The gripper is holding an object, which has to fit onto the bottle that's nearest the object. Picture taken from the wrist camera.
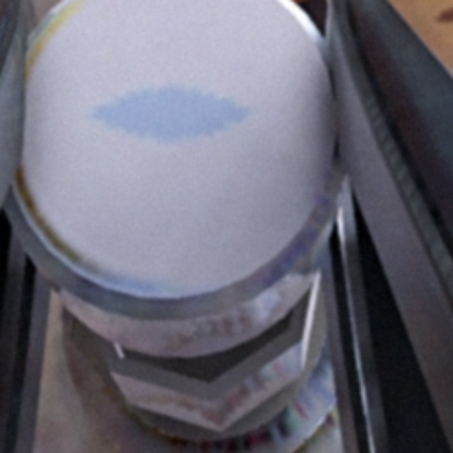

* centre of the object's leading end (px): (182, 177)
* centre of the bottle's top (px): (197, 250)
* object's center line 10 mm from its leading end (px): (176, 145)
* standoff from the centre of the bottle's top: 5.9 mm
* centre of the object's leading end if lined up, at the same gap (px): (192, 230)

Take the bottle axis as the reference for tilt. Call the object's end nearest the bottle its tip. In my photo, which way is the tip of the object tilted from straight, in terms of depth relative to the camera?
Away from the camera

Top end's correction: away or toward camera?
away

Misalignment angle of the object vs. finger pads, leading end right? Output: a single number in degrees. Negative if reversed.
2

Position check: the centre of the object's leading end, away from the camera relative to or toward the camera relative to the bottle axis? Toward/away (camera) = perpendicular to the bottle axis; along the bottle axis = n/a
away

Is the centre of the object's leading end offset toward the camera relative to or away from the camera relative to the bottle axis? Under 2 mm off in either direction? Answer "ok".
away
